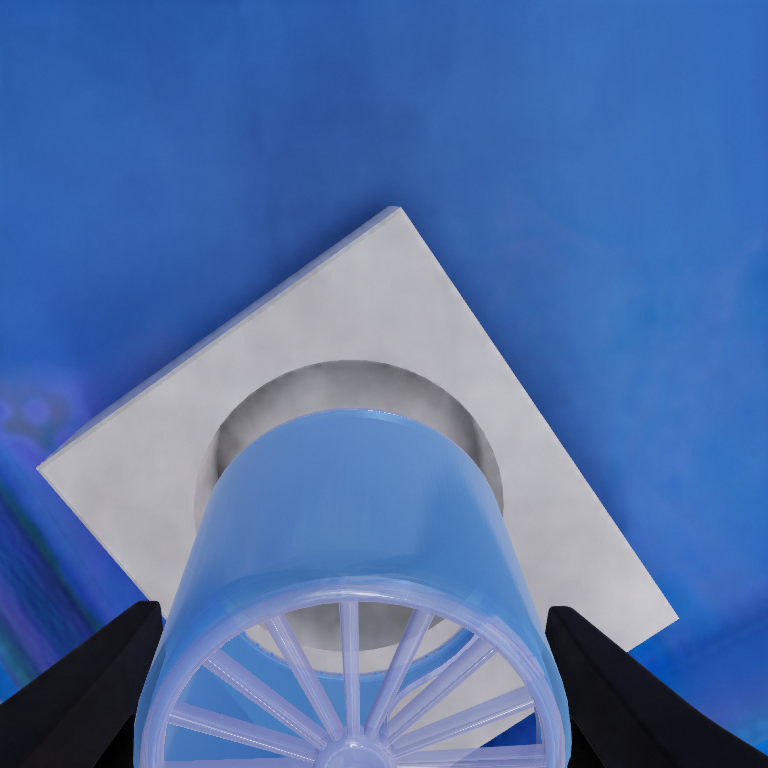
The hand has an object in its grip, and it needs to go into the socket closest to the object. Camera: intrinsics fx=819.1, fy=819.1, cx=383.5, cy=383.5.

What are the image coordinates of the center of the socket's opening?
(350, 511)
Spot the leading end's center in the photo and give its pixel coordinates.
(352, 550)
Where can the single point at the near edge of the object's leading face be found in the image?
(346, 407)
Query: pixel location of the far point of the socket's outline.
(356, 651)
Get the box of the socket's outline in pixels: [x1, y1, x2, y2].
[194, 360, 502, 651]
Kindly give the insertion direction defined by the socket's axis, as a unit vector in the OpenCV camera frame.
[-0.06, -0.22, 0.97]
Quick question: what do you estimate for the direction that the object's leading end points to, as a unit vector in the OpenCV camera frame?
[-0.04, -0.30, 0.95]
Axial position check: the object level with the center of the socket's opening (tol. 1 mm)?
No
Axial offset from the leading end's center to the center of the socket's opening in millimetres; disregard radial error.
12 mm
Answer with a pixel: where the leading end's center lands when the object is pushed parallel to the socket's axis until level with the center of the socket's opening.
(351, 525)
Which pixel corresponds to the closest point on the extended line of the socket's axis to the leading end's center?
(351, 535)
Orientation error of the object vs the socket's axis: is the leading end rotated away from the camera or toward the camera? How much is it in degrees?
5 degrees toward
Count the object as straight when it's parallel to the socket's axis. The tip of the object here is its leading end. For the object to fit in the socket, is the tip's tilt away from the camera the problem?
No
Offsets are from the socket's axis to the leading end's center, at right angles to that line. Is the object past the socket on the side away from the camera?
Yes
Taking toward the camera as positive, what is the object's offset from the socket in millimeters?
-3 mm
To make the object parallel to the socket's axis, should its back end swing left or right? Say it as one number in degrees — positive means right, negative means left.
1
